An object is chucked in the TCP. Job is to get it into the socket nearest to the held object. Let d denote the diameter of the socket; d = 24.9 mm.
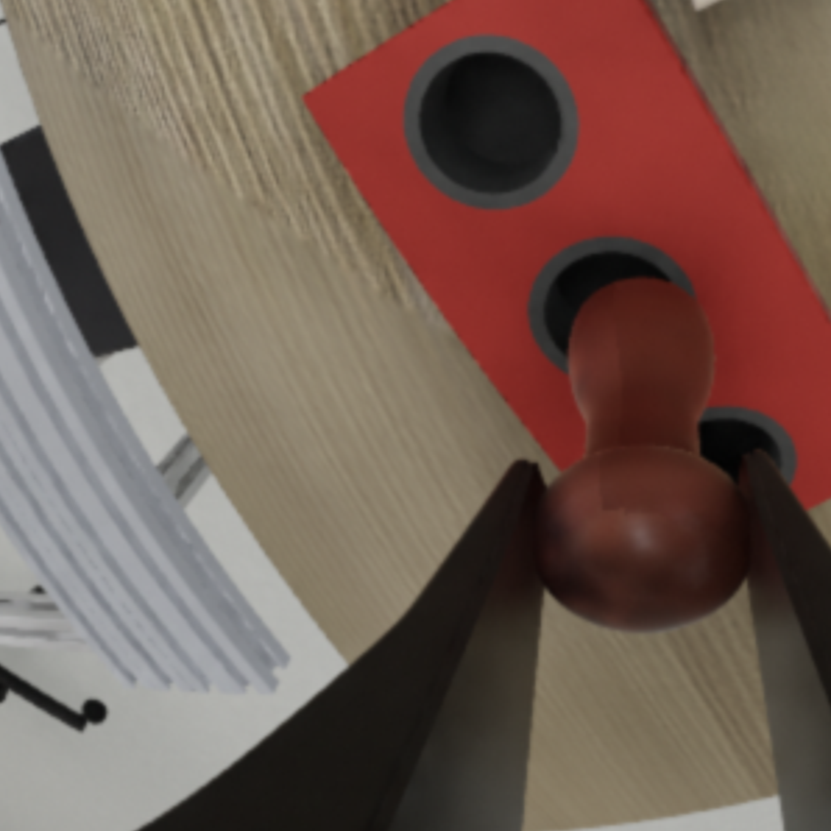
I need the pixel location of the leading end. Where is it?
[641, 334]

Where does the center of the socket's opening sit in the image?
[612, 314]

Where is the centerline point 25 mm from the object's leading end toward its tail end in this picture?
[641, 426]

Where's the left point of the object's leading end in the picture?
[572, 331]

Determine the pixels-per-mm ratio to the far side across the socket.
4.9

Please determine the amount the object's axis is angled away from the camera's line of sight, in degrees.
34

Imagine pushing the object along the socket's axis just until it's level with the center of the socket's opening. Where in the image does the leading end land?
[641, 313]

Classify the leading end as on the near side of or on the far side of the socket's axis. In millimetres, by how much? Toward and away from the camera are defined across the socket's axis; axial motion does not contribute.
1 mm to the near side

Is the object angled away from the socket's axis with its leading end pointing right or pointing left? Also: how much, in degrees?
0 degrees

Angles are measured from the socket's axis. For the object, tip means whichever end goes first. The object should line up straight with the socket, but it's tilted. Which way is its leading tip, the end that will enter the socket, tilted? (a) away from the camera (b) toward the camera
b

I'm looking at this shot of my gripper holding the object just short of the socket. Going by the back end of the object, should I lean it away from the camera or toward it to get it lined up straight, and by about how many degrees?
Toward the camera, 6°
